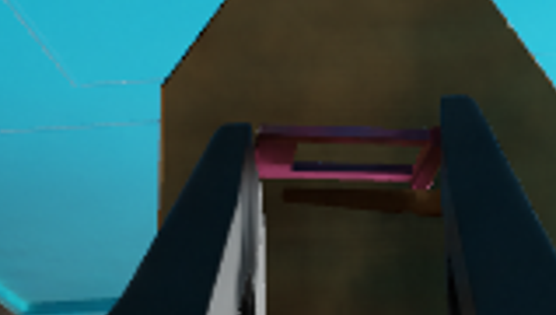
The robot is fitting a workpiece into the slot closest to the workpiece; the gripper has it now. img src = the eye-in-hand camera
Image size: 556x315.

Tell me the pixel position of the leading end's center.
[339, 179]

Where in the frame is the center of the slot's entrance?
[369, 202]

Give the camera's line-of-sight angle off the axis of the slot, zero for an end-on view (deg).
19.6°

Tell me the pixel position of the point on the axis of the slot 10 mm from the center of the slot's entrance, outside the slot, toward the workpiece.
[381, 173]

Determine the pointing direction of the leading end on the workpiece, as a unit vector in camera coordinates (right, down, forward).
[-0.17, 0.31, 0.94]

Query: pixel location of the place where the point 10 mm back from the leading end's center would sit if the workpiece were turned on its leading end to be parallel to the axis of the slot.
[351, 146]

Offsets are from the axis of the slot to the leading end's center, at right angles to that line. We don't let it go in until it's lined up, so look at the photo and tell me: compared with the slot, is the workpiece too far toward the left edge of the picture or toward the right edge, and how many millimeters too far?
Toward the left edge, 3.9 mm

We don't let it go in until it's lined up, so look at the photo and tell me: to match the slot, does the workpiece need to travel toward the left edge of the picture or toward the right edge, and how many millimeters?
Toward the right edge, 3.9 mm

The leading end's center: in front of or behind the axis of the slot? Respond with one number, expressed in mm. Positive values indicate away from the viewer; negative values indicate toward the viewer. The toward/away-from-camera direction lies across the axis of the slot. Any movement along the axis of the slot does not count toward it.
-2.7
